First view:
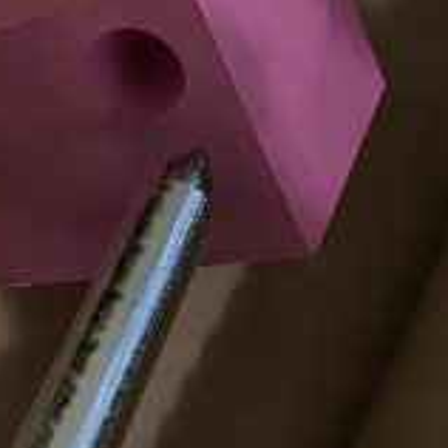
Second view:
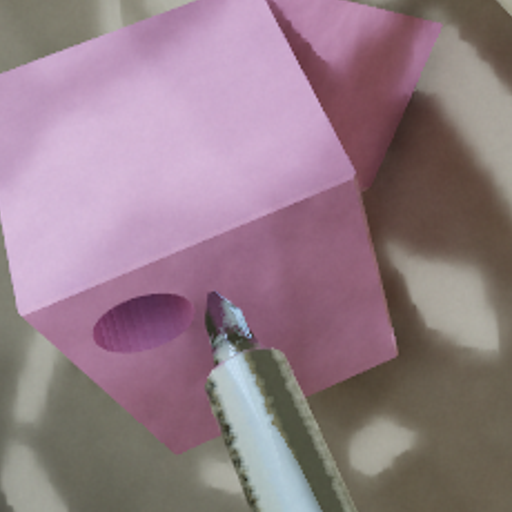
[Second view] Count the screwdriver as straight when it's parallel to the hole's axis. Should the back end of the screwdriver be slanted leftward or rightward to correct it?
It should be slanted leftward.
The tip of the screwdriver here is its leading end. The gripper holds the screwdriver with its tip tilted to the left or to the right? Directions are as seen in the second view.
The tip is tilted to the left.
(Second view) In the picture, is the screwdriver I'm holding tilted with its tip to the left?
Yes
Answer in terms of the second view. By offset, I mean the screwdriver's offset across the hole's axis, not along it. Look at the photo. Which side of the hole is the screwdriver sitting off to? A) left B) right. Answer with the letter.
B
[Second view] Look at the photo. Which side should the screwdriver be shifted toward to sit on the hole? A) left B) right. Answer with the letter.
A
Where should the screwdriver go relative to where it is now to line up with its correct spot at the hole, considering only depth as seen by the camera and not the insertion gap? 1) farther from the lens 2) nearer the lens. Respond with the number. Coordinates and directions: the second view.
1
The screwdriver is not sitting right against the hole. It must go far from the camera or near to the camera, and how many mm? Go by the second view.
Far from the camera, by 8.0 mm.
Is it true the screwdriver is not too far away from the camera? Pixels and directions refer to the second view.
Yes
